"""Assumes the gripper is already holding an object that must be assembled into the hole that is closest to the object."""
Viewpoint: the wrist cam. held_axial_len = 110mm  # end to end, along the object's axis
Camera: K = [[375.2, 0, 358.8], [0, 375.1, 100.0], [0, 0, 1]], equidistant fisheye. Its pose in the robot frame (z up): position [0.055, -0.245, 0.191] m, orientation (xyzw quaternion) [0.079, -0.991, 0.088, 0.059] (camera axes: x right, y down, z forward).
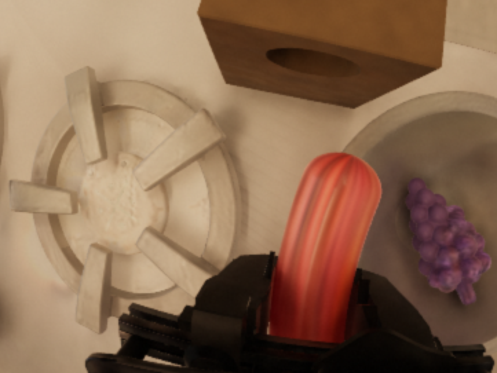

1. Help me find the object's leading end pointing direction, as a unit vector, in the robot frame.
[0.02, -1.00, 0.08]

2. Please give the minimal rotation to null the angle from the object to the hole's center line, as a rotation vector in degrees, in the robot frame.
[5, 0, -1]

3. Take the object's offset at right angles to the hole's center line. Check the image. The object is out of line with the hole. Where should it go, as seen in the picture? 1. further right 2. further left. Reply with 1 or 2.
2

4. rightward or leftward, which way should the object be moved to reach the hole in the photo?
leftward

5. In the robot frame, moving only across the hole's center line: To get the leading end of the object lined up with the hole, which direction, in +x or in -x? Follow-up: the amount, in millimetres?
+x, 14 mm

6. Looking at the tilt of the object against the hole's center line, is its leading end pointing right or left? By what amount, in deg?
Left, 1 degree

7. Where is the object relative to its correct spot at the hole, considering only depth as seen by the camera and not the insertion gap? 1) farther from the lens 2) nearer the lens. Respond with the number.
1

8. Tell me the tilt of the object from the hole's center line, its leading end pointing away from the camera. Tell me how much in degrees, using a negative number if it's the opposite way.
-5

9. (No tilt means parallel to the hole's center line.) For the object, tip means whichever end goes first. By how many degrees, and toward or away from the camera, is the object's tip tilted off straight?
5 degrees, toward the camera.
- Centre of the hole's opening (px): [312, 63]
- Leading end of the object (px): [343, 152]
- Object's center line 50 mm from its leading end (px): [323, 296]
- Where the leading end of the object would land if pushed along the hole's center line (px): [355, 74]
